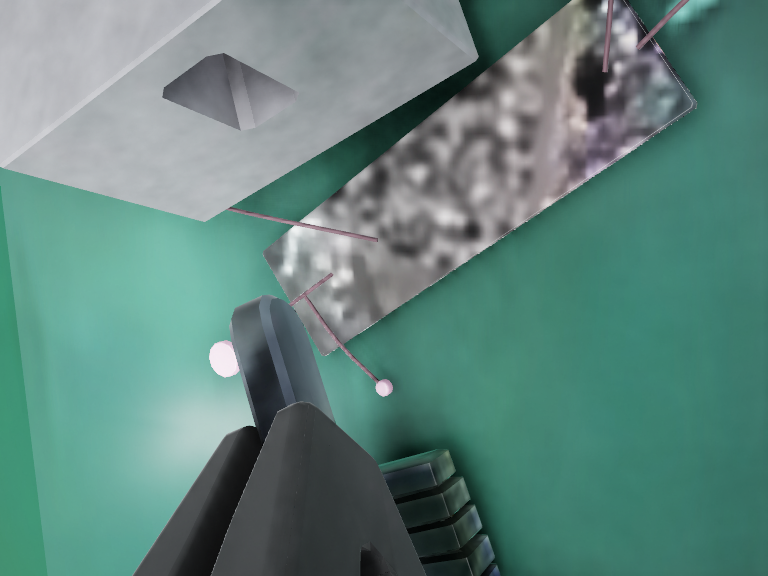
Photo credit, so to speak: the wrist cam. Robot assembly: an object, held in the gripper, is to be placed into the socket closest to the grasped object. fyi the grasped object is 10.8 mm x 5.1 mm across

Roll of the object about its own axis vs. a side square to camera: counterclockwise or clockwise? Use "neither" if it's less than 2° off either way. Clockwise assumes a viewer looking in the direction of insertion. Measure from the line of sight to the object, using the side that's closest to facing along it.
Counterclockwise

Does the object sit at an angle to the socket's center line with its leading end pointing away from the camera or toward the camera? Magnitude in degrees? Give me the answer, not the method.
1° away

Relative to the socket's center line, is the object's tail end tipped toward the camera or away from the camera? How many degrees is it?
1° toward

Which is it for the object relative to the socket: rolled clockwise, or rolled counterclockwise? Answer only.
Clockwise

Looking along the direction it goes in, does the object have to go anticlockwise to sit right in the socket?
Yes

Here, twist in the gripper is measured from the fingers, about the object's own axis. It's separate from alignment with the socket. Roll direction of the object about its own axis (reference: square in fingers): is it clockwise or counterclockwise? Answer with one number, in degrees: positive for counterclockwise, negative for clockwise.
-5
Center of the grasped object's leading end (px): (259, 301)
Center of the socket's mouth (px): (233, 95)
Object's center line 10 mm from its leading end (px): (285, 384)
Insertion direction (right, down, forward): [-0.26, -0.92, 0.30]
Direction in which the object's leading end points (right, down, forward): [-0.32, -0.89, 0.31]
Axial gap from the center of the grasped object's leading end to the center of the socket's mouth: 27.2 mm
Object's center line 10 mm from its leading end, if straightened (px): (279, 386)
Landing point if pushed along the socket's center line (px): (213, 98)
